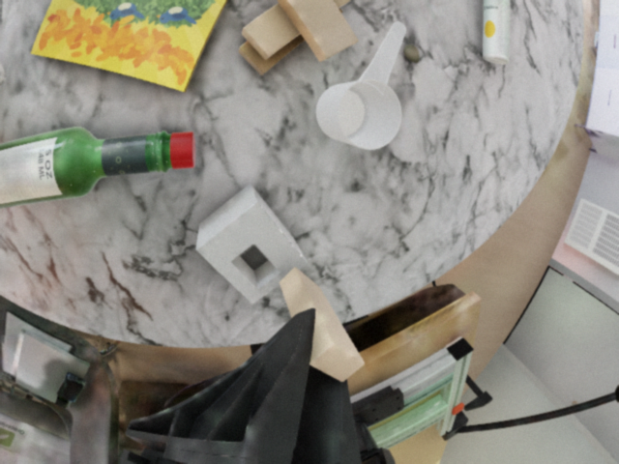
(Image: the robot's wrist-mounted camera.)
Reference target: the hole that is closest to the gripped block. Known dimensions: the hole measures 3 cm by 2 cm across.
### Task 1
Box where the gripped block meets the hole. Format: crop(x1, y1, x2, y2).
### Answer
crop(190, 200, 390, 400)
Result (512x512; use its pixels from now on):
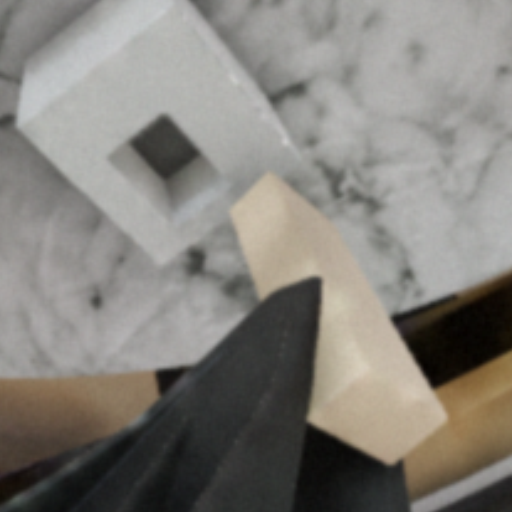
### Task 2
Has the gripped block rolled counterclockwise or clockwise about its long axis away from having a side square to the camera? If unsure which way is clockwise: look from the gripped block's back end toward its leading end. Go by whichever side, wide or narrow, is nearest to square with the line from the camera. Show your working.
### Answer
Across its leading end, its midline runs from (261, 236) to (302, 196)
Square to the camera, that would run from (255, 228) to (308, 204)
So it's rolled about 22° counterclockwise
=> counterclockwise
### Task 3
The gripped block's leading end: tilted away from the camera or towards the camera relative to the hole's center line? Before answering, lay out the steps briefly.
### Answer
If it were straight, the gripped block would be seen about 37° from end-on
It's seen about 33° from end-on
Its back end leans 37 - 33 = 4° towards the camera, so its leading end points away from the camera
=> away
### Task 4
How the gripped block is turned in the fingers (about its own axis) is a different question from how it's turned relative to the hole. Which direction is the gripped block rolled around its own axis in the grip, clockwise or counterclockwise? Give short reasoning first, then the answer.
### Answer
Across its leading end, its midline runs from (261, 236) to (302, 196)
Square in the fingers, that would run from (259, 234) to (304, 198)
So it's rolled about 7° counterclockwise
=> counterclockwise
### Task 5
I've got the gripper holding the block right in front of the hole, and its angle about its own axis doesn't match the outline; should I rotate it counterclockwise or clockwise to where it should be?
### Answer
Rotate it 9° clockwise.
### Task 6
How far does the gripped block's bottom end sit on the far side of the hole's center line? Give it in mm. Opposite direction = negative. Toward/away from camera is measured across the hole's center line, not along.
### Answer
13.8
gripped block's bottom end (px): (282, 216)
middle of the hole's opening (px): (170, 172)
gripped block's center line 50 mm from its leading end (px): (339, 336)
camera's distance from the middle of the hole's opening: 19.8 cm
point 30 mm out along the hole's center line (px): (186, 237)
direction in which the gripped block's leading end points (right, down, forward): [-0.26, -0.33, 0.91]
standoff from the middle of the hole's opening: 16.4 mm
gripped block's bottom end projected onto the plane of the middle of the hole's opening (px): (266, 184)
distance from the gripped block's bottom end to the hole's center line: 27.3 mm
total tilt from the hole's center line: 4°
